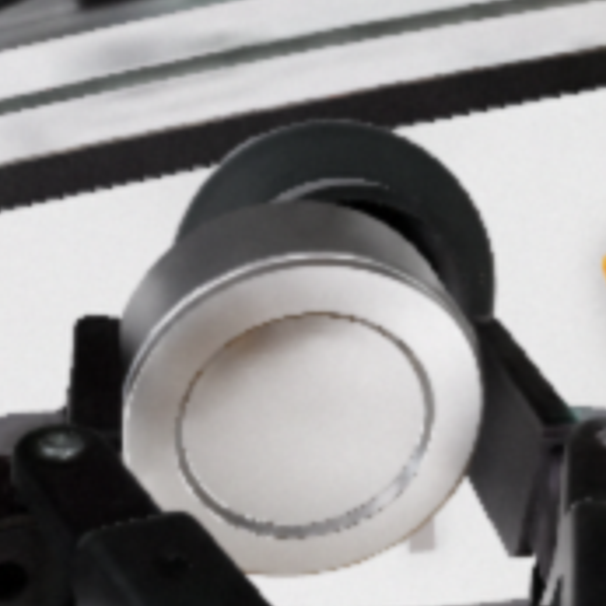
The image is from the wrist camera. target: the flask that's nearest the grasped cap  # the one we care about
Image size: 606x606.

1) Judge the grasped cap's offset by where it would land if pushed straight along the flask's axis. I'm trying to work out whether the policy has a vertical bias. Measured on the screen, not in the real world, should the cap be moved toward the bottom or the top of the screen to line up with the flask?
Top
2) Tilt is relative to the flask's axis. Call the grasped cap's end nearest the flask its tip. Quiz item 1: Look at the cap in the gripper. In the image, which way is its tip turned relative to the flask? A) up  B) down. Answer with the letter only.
A
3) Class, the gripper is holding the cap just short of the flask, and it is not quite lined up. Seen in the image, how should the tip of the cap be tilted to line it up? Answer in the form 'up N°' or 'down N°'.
down 16°
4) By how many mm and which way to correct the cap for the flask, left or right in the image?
12.5 mm right
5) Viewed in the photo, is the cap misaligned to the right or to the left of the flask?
Left
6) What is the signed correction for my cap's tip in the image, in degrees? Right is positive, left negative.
7°
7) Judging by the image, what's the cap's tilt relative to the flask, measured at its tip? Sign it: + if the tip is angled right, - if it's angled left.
-7°
